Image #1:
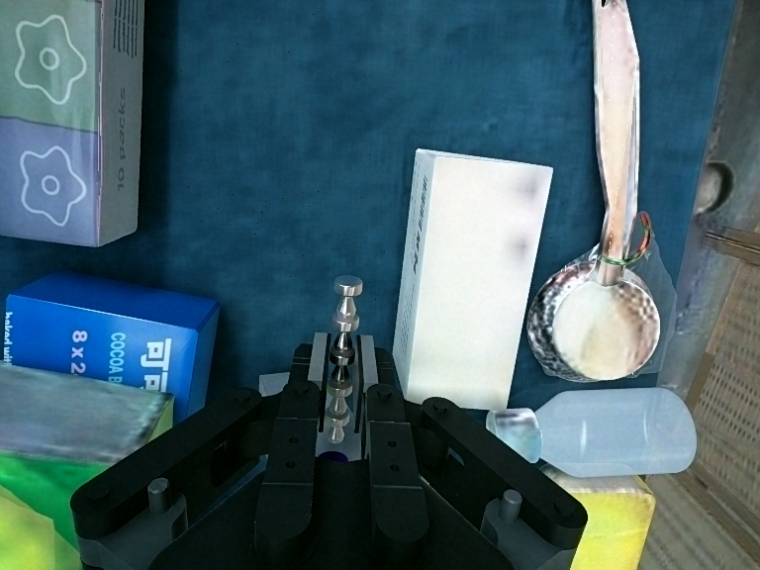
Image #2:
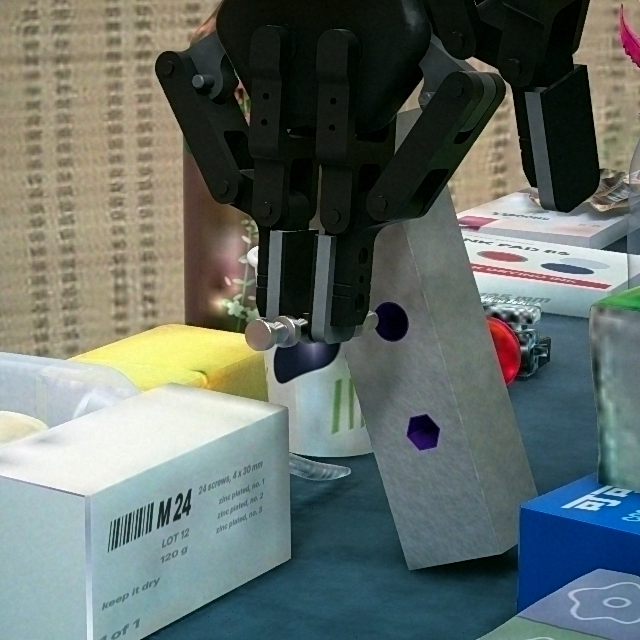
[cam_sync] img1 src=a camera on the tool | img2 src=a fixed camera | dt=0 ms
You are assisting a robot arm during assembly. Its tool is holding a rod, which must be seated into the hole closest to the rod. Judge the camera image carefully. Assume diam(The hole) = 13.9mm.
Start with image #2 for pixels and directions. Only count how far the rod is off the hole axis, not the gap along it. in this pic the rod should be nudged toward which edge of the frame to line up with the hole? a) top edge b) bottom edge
b
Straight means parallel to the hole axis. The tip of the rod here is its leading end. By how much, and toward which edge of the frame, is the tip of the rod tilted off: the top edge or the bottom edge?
7° toward the bottom edge
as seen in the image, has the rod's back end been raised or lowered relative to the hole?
it's been raised.
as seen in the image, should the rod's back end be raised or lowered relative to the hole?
it should be lowered.
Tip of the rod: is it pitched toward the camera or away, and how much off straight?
Away, 3°
